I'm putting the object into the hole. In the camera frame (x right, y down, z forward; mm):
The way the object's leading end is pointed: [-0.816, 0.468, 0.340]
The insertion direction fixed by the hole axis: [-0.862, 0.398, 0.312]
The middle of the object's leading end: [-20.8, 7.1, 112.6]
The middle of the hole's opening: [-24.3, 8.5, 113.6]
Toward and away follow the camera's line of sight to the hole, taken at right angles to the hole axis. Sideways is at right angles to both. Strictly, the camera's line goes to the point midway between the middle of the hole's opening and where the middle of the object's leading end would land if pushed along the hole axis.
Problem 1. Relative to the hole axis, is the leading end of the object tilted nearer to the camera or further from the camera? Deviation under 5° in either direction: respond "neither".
neither

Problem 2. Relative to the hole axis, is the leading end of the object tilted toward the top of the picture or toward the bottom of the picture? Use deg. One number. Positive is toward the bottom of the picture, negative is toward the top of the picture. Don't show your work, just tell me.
5

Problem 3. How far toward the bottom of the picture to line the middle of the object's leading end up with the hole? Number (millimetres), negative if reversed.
0
